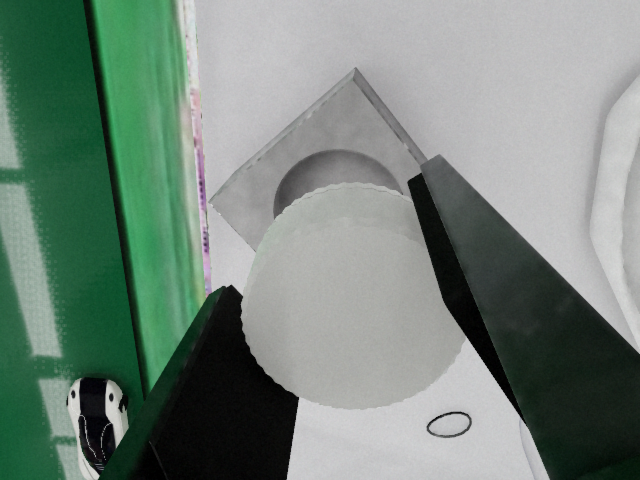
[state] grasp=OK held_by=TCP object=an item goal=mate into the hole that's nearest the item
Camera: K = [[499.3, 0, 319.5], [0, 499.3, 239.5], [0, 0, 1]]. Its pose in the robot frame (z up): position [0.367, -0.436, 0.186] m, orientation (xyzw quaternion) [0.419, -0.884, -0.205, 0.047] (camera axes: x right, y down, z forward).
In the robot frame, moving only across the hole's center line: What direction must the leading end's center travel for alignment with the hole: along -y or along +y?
+y
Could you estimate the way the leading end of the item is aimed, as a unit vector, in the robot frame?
[0.03, 0.02, -1.00]
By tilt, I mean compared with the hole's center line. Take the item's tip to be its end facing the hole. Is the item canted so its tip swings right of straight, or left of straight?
Left
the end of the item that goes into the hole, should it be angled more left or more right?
right
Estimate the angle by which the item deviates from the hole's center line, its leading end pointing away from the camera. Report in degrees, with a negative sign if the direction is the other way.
0
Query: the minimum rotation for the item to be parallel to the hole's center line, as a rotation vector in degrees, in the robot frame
[-1, 2, 0]
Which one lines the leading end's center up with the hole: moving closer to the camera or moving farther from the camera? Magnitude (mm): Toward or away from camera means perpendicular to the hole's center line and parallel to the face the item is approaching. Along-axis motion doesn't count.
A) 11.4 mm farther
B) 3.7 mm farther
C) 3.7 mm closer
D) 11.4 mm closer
A
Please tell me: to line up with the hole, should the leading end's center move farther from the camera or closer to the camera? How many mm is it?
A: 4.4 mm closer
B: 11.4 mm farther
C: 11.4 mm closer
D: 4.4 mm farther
B
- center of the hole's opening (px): (338,214)
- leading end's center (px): (353,273)
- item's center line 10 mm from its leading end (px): (353,299)
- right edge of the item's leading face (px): (449,282)
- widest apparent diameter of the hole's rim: 133 px
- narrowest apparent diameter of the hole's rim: 123 px
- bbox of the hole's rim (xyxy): [273, 149, 405, 273]
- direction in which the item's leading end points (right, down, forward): [0.06, -0.41, 0.91]
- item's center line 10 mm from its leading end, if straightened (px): (351,298)
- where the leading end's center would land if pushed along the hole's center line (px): (358,182)
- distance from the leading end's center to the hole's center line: 12.4 mm
